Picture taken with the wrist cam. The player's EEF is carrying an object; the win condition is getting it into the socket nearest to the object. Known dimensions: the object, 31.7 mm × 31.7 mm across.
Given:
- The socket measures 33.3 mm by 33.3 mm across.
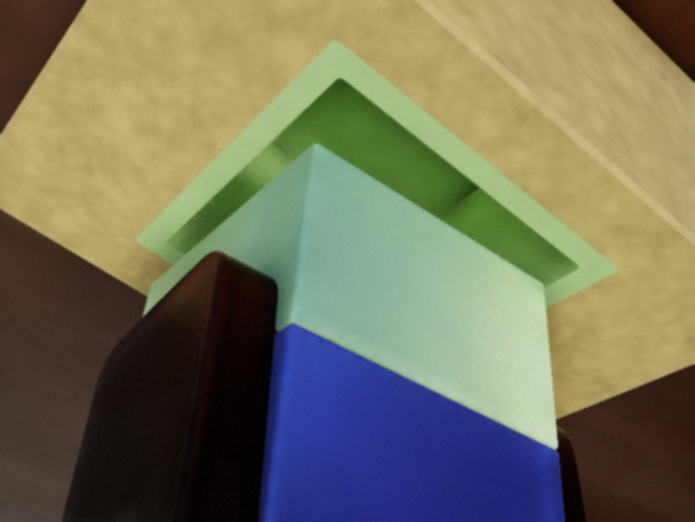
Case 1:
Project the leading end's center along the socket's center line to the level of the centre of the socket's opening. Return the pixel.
(345, 268)
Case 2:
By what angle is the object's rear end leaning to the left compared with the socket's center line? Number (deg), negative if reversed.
-7
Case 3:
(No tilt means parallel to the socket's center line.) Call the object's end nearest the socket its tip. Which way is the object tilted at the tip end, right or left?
Left
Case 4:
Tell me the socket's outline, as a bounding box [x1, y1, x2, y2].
[165, 76, 580, 376]
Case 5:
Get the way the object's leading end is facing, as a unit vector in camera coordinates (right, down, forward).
[0.07, -0.80, 0.60]
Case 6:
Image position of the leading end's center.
(341, 283)
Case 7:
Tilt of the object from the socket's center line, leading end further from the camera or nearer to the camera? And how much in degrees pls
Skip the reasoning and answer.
nearer, 4 degrees
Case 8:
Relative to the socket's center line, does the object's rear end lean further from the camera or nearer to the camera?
further
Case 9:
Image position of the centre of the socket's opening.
(362, 254)
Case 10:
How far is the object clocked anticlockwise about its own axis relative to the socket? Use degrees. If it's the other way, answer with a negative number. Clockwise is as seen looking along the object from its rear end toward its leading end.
-1
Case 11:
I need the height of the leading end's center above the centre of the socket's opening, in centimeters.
0.23 cm
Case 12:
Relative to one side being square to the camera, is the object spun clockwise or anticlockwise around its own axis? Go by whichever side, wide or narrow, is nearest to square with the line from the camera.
clockwise
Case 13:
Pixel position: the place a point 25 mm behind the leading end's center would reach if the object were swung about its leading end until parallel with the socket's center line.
(292, 484)
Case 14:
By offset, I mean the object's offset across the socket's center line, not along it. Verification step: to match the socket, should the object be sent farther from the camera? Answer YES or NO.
NO
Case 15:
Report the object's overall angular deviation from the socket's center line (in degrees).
8 degrees
